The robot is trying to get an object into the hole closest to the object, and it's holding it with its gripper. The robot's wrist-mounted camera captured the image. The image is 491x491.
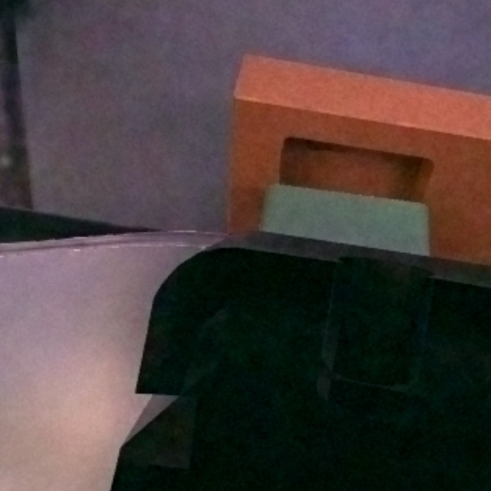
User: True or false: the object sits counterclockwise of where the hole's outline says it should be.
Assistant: True.
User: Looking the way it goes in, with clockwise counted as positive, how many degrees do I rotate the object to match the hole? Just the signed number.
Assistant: +2
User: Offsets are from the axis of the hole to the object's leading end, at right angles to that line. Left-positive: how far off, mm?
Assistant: 1.8 mm
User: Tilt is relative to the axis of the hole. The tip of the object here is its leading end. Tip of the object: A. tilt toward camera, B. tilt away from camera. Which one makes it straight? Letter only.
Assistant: B
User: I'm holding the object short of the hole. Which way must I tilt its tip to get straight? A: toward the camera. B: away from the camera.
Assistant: B
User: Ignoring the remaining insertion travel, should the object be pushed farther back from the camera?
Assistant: Yes.
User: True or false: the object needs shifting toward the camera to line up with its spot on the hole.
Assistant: False
